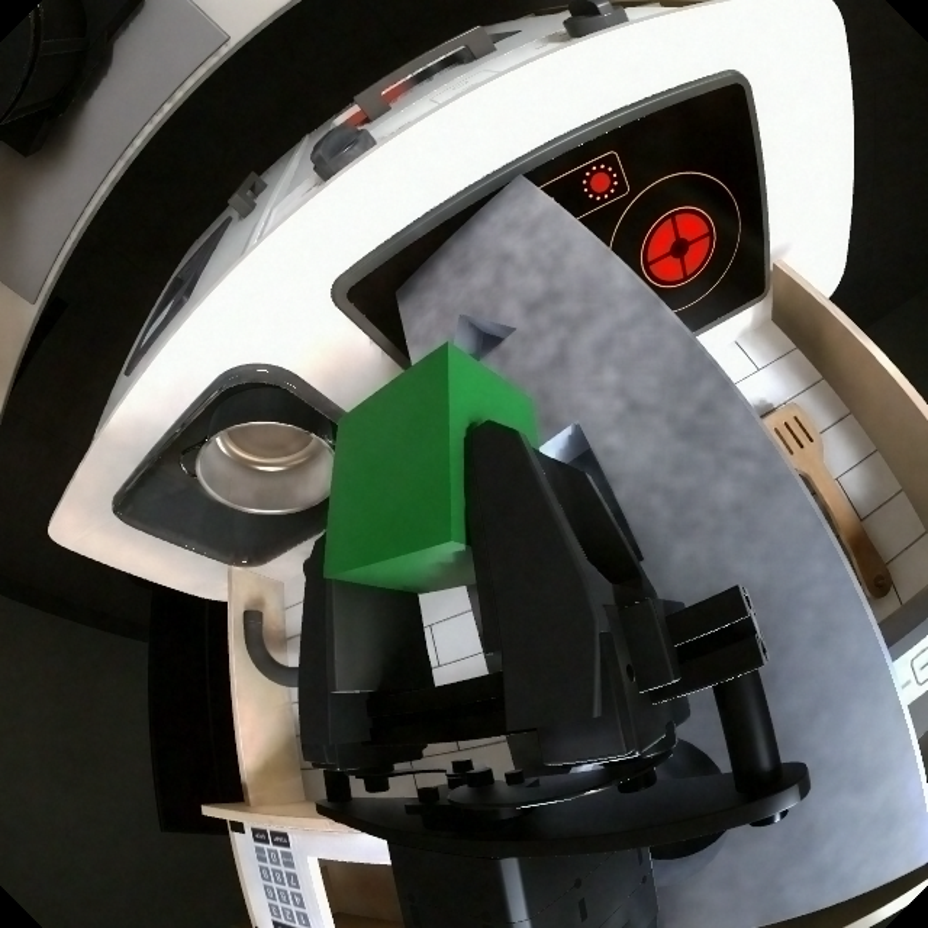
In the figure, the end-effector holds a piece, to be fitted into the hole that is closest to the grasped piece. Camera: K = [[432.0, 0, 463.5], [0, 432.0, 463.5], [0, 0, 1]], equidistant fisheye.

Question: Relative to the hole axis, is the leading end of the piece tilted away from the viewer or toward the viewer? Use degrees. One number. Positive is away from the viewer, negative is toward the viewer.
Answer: -1.4
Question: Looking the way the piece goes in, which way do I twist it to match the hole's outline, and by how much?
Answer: Counterclockwise, 14.8°
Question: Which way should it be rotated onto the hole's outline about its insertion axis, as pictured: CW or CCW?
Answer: CCW
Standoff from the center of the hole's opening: 25.6 mm
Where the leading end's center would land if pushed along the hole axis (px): x=536, y=523
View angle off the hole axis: 34.3 degrees
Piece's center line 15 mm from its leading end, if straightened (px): x=426, y=483
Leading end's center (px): x=474, y=501
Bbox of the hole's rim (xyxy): [467, 420, 644, 629]
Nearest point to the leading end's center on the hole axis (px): x=482, y=502
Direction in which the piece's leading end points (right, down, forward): [0.68, 0.31, 0.66]
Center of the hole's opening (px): x=543, y=525
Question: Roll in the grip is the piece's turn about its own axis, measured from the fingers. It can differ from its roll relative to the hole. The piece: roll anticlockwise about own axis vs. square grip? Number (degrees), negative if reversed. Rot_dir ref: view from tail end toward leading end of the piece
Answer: -10.0
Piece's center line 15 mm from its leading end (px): x=425, y=482
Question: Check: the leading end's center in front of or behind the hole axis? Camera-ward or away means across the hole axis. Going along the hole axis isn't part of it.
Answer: Behind
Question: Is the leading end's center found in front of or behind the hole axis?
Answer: Behind
